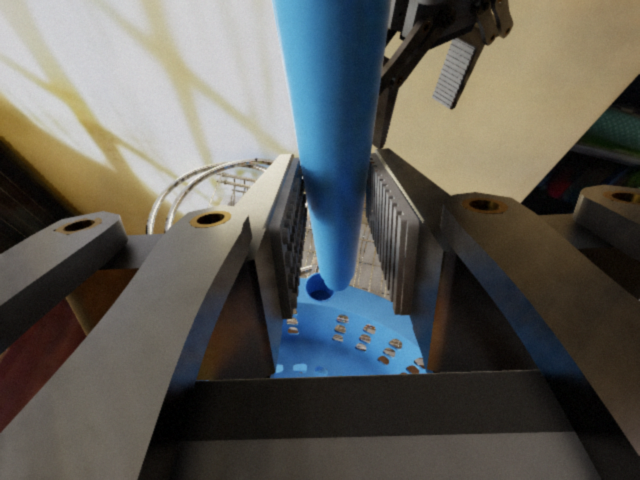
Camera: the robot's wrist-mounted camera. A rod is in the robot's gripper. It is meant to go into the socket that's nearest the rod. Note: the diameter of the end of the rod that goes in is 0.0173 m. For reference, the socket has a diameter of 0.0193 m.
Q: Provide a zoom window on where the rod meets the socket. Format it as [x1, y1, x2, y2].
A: [280, 190, 400, 310]
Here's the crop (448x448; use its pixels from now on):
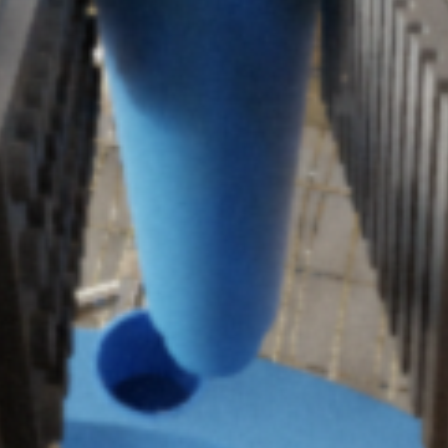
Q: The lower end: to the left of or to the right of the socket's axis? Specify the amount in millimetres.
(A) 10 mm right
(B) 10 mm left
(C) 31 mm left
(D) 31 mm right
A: A
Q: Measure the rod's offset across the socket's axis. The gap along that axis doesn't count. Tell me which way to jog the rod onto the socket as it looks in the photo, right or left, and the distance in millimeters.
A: Left, 10 millimeters
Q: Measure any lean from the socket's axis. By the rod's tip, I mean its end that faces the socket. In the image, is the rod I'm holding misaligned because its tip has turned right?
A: Yes
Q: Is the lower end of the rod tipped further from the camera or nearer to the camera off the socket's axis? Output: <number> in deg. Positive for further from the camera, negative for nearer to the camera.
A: 8
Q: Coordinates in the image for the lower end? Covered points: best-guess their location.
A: (213, 330)
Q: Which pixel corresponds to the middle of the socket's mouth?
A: (151, 362)
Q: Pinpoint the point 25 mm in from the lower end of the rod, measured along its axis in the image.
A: (212, 279)
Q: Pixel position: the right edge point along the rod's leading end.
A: (263, 335)
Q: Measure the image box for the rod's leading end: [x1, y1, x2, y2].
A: [164, 284, 263, 379]
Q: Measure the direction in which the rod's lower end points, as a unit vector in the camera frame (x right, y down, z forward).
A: [0.06, 0.43, 0.90]
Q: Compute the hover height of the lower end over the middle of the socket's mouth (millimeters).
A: 13 mm
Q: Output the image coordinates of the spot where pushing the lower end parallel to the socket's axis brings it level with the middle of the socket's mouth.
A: (209, 362)
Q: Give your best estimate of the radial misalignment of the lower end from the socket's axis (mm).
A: 10 mm
